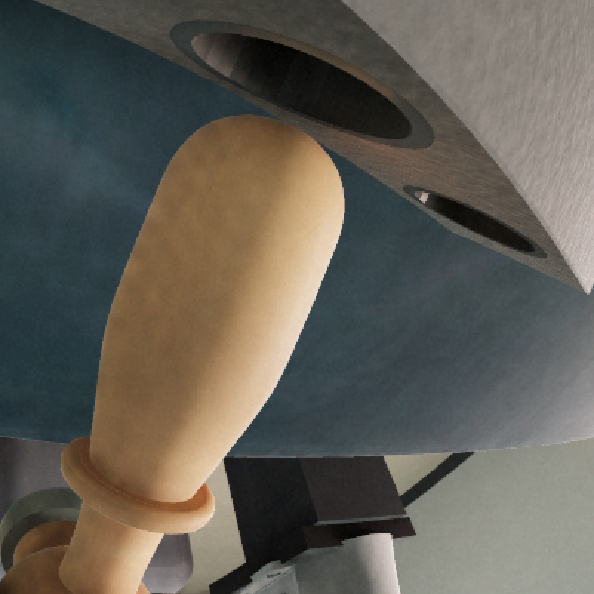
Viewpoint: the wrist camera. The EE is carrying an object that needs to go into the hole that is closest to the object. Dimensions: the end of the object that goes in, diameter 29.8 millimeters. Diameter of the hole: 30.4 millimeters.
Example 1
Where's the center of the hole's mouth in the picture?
(300, 88)
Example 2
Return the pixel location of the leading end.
(282, 130)
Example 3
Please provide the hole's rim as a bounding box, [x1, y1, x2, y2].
[192, 32, 411, 139]
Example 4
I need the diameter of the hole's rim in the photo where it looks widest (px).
238 px
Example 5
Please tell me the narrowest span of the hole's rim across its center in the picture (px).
57 px
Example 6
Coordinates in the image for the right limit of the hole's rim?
(406, 138)
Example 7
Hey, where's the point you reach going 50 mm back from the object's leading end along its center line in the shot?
(168, 408)
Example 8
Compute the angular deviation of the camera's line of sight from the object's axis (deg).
70°
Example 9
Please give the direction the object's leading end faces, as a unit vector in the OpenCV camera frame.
[0.38, -0.92, -0.03]
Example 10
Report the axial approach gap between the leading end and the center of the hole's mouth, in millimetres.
3.4 mm
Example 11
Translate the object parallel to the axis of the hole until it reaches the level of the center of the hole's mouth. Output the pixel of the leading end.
(289, 112)
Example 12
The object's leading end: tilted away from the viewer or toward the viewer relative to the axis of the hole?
away
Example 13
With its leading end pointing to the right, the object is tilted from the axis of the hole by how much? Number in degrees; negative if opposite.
-1
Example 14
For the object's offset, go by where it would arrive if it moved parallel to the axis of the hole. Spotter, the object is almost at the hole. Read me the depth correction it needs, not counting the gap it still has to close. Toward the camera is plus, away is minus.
+18.7 mm
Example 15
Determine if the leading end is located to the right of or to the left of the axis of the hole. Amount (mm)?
left, 0.1 mm
